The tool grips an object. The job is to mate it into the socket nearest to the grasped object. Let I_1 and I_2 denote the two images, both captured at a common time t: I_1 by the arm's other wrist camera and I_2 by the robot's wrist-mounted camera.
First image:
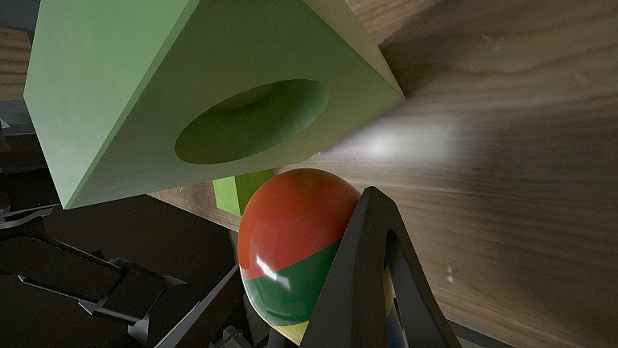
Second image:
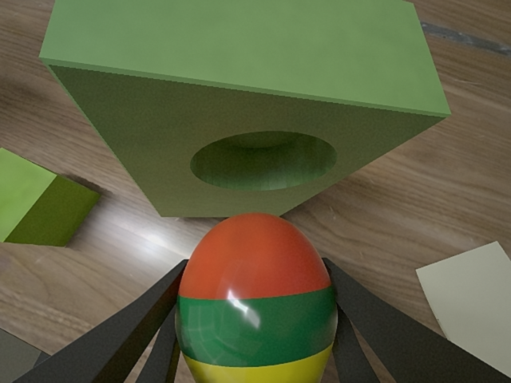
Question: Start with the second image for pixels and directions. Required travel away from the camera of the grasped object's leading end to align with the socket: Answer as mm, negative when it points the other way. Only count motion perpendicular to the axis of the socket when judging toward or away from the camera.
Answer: -3.7
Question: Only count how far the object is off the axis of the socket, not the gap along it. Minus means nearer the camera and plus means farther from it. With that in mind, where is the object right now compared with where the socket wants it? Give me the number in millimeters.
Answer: +3.7 mm
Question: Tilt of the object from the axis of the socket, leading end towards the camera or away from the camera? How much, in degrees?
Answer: towards, 1°
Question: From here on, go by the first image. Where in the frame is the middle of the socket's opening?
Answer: [259, 130]
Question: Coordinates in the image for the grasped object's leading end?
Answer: [278, 175]
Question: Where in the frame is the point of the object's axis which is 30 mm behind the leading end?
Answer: [309, 239]
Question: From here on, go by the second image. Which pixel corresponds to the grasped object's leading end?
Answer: [252, 213]
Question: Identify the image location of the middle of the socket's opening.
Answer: [263, 169]
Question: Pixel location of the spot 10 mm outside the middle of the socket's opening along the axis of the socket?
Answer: [264, 191]
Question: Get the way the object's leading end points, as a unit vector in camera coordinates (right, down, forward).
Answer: [-0.05, -0.96, 0.28]
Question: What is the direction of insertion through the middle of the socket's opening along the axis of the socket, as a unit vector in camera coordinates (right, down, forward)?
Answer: [-0.05, -0.96, 0.29]
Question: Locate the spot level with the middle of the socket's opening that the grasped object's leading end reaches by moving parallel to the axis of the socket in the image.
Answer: [250, 173]
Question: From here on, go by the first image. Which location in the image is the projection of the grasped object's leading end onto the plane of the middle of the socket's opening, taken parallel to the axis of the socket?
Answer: [260, 135]
